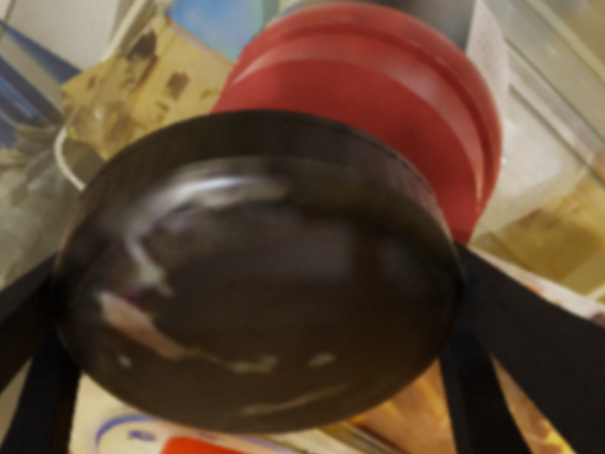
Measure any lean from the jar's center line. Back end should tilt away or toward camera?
away

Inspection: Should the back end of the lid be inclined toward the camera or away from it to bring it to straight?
The back end should be inclined 8° away from the camera.

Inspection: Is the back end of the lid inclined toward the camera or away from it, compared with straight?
The back end is inclined 8° toward the camera.

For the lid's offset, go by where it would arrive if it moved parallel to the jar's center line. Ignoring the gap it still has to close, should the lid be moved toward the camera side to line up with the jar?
Yes

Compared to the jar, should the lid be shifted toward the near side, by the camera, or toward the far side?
Toward the near side, 3 mm.

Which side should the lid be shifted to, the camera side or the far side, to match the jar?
The camera side, 3 mm.

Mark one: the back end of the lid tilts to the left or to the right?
right

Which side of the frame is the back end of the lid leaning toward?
Right

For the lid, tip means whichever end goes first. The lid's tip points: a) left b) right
a

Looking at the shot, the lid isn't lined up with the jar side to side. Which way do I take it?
Right
